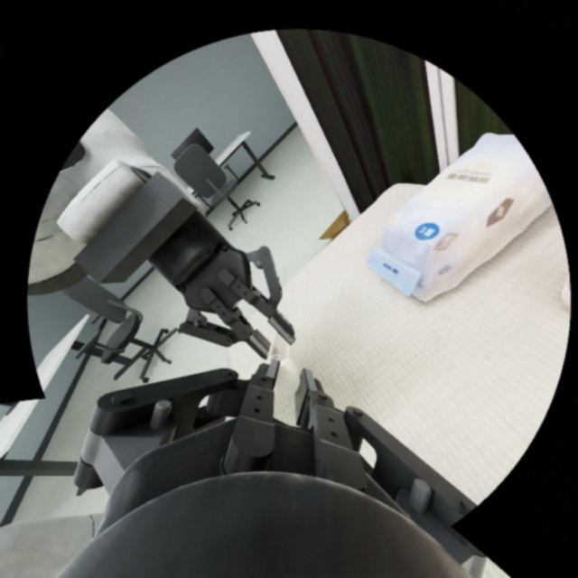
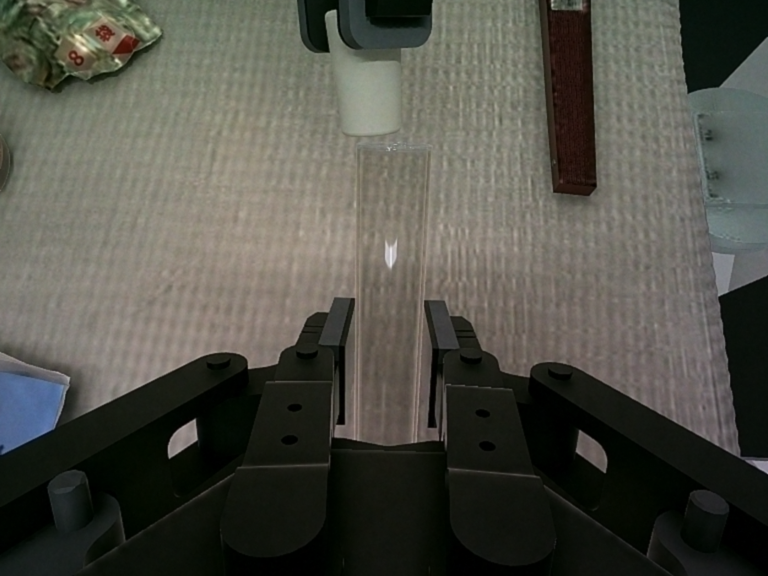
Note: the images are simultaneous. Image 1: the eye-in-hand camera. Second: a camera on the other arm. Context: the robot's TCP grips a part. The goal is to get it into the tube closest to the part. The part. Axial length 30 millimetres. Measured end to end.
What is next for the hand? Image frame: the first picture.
Tilt the part's back end 7 degrees away from the viewer, pivoting on its leading end. Shift the part 9 mm to the left. Then push it straight in.
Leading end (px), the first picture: (287, 368)
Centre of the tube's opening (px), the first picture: (276, 366)
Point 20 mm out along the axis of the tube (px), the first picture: (275, 377)
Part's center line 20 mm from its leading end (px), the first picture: (287, 376)
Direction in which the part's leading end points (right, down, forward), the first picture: [0.01, 0.05, 1.00]
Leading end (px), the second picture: (371, 132)
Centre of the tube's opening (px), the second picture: (394, 144)
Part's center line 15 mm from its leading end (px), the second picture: (367, 74)
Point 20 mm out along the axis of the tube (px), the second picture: (397, 61)
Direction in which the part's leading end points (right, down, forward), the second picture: [0.06, 0.91, 0.41]
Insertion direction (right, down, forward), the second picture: [-0.03, 0.94, 0.33]
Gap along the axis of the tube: 2 mm
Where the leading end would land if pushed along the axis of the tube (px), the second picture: (371, 141)
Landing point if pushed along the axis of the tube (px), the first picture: (287, 366)
